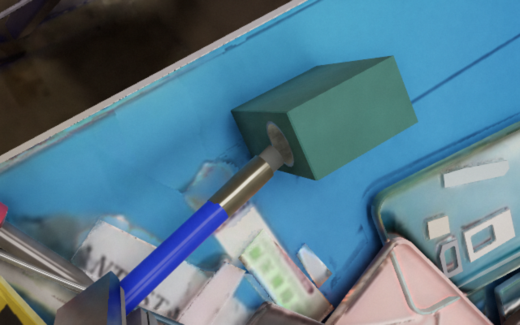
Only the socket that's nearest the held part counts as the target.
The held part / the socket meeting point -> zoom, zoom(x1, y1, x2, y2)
zoom(180, 80, 340, 240)
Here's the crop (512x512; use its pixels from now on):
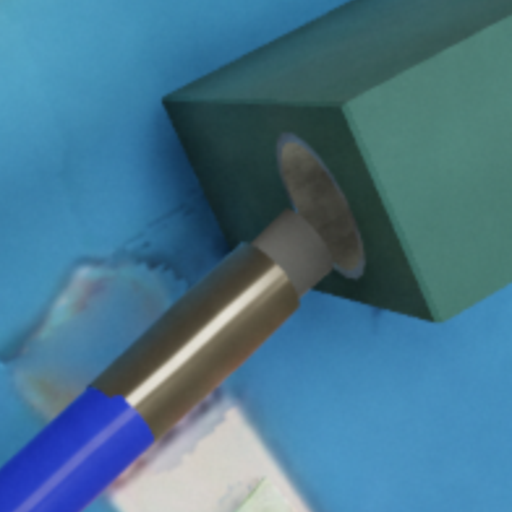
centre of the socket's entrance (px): (319, 206)
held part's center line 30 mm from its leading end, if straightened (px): (58, 377)
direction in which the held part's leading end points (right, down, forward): [0.69, -0.64, 0.33]
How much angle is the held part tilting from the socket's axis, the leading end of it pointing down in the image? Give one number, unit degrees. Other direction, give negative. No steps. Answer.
-13
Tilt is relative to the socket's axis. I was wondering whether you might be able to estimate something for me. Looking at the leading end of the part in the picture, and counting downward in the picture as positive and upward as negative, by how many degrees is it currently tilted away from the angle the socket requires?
-13°
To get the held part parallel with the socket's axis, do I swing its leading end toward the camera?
yes
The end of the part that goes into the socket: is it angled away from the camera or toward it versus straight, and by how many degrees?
Away from the camera, 4°
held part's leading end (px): (308, 239)
